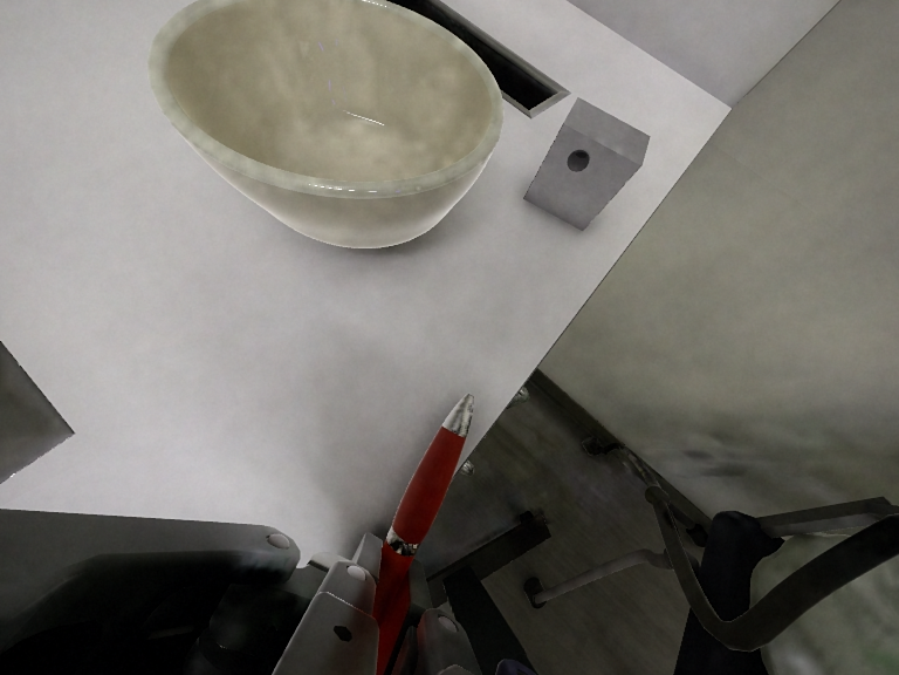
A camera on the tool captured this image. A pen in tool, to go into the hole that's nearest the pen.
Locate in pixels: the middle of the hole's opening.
(578, 161)
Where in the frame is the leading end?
(470, 395)
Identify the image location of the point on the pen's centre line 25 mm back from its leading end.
(441, 458)
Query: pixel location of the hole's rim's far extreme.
(573, 171)
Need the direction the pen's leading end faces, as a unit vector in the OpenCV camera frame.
[0.44, -0.87, 0.20]
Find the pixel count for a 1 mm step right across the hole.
1.8
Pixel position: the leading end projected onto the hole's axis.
(473, 388)
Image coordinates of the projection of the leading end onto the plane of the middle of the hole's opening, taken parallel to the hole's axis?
(571, 176)
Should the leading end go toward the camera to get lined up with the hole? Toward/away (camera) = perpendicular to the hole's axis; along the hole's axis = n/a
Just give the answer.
Yes
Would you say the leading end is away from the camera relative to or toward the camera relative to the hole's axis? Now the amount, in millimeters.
Away, 9 mm
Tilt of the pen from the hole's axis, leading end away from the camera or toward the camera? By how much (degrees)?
Toward, 12°
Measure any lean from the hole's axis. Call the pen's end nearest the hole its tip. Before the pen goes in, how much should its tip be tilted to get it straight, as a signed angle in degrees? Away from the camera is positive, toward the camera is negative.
+12°
